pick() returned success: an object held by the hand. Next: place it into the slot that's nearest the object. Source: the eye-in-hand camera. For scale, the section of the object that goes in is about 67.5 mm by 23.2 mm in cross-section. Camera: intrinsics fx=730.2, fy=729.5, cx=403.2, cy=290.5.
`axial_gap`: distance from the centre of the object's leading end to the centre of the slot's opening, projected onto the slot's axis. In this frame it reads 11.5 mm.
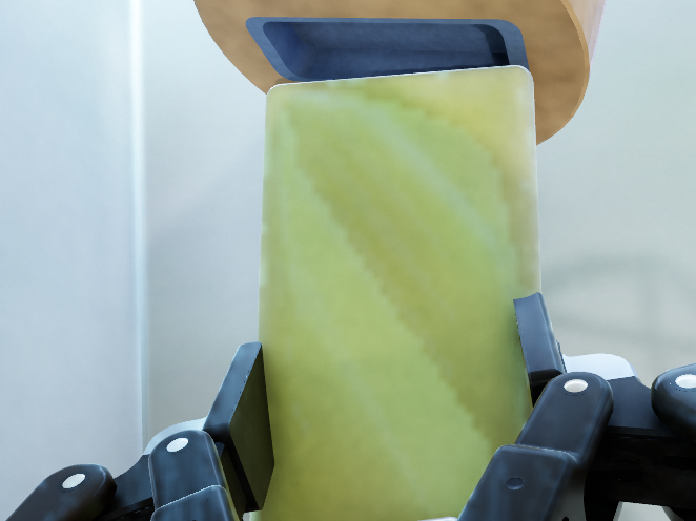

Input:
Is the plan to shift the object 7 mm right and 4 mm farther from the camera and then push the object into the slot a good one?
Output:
No. That move goes the wrong way. Tilt the object's back end 17 degrees left and 4 degrees closer to the camera, pivoting on its leading end. Roll it 9 degrees counterclockwise, as seen from its back end. Shift the object 7 mm left and 4 mm farther from the camera. Then push it straight in.

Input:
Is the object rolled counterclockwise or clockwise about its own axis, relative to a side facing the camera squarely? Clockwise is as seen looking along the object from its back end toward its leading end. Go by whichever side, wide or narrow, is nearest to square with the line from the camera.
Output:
Counterclockwise

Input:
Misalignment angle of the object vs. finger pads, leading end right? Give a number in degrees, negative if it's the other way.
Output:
+8
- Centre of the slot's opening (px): (384, 54)
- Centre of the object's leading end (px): (400, 89)
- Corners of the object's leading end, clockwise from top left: (267, 80), (528, 59), (527, 98), (292, 115)
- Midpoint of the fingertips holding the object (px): (396, 343)
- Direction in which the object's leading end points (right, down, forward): [0.00, -0.98, 0.20]
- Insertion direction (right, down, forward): [0.26, -0.91, 0.31]
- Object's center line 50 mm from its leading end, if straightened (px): (344, 262)
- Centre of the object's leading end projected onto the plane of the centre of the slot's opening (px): (412, 54)
